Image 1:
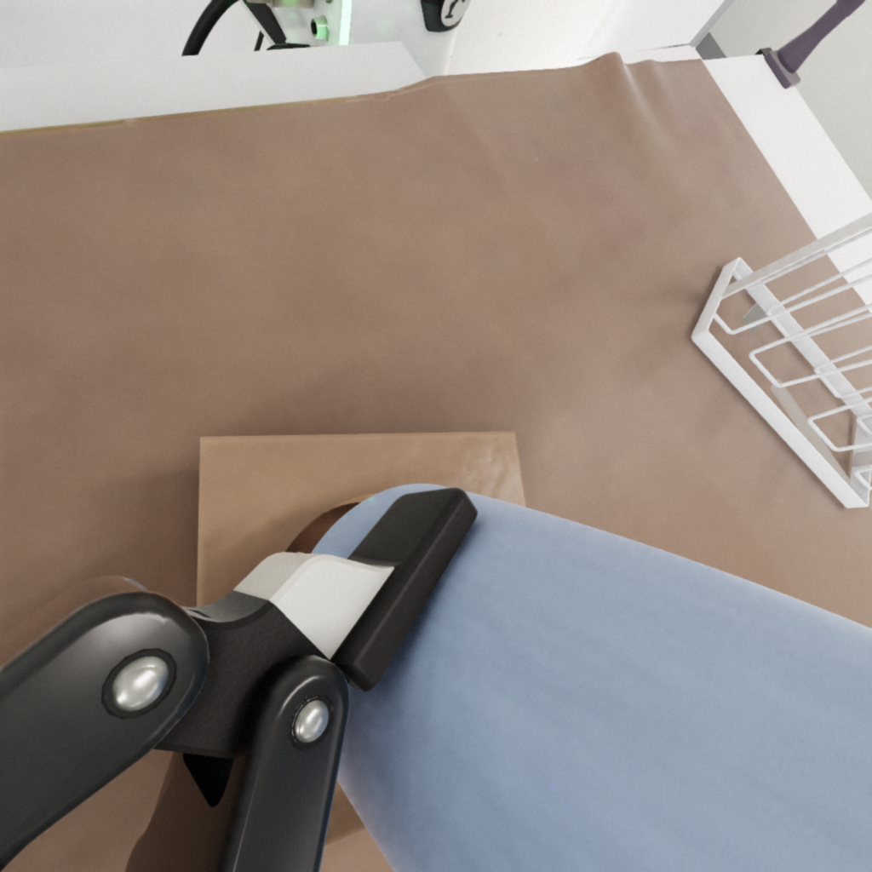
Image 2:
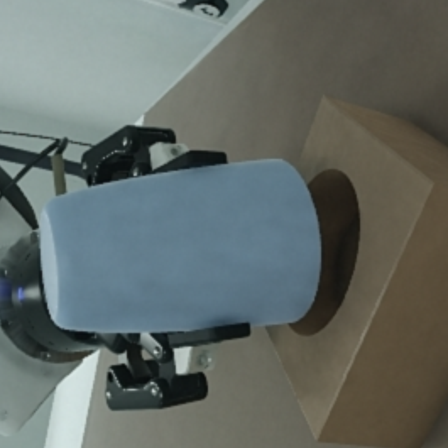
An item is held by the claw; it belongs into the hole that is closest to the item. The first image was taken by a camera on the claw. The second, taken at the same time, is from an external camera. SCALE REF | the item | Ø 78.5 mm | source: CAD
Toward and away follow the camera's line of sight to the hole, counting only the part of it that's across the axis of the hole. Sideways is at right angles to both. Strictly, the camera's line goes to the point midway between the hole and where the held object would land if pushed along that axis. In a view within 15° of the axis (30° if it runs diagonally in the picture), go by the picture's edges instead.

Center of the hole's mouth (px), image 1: (388, 610)
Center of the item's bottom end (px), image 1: (414, 609)
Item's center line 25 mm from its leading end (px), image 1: (462, 643)
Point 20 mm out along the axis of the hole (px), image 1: (405, 621)
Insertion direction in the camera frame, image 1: [-0.38, 0.25, 0.89]
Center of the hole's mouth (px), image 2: (315, 251)
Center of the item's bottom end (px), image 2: (280, 240)
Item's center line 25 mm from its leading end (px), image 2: (232, 245)
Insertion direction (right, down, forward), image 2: [0.92, 0.20, 0.35]
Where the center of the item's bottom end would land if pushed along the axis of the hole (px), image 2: (319, 248)
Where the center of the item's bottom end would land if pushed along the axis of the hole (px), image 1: (395, 600)
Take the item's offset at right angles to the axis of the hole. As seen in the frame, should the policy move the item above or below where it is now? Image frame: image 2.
Below
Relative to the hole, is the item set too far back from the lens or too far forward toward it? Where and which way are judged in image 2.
Too far forward toward the lens, 3.8 mm.
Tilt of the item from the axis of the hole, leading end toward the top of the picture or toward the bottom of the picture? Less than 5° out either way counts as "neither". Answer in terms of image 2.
Up
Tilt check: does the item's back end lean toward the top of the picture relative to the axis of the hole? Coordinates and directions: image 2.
No
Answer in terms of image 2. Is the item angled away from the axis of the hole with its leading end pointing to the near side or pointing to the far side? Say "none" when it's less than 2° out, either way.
Far side
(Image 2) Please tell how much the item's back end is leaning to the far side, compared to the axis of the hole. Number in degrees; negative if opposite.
-5
